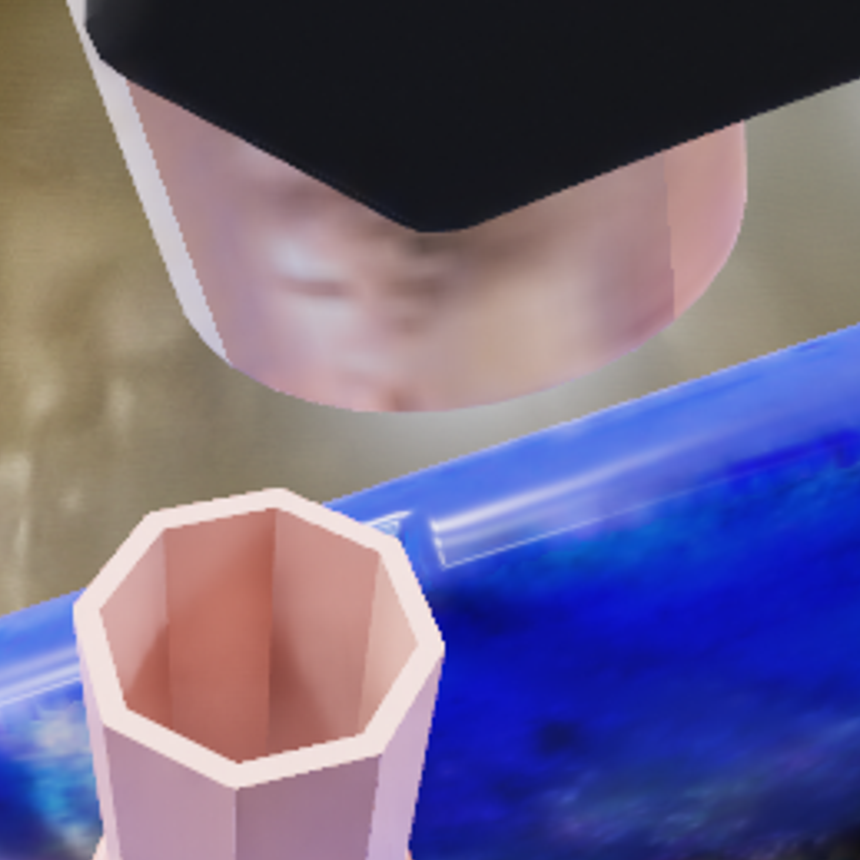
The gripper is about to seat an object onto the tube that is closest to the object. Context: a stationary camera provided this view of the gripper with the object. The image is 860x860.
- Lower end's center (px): (456, 210)
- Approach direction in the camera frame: [-0.18, 0.60, 0.78]
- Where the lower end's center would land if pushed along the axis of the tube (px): (399, 576)
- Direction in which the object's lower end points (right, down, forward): [0.10, 0.57, 0.82]
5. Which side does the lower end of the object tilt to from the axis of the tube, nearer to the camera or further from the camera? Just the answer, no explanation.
Further
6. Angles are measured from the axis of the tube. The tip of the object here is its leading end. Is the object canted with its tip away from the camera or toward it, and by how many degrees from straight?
Tip away from the camera, 2°
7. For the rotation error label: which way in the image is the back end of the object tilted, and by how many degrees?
Left, 16°
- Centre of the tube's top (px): (257, 627)
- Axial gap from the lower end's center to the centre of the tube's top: 26 mm
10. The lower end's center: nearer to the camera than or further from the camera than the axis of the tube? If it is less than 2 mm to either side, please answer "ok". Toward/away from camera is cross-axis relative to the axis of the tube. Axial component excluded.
Further
